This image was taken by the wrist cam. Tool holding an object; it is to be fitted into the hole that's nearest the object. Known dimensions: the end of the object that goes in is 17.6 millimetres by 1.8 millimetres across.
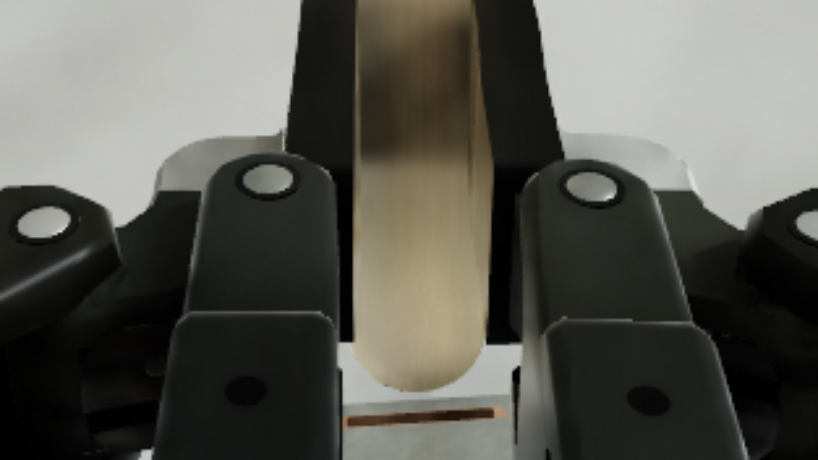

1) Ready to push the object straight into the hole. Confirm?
Not yet. Tilt the object's rear end 4° left, pivoting on its leading end. Shift the object 5.2 mm towards the camera. Then push it straight in.
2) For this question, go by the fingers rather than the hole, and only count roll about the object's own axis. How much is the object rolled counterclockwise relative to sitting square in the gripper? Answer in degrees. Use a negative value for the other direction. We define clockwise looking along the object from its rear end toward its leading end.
2
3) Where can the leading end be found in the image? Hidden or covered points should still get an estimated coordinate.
(415, 389)
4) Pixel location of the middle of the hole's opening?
(420, 417)
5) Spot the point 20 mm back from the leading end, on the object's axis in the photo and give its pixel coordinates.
(416, 245)
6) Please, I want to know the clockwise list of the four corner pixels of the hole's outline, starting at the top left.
(346, 416), (493, 407), (495, 418), (346, 427)
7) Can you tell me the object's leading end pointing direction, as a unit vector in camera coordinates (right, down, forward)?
[0.01, 0.97, 0.26]
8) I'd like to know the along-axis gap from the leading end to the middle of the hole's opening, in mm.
1.1
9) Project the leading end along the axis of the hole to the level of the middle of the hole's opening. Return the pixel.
(416, 397)
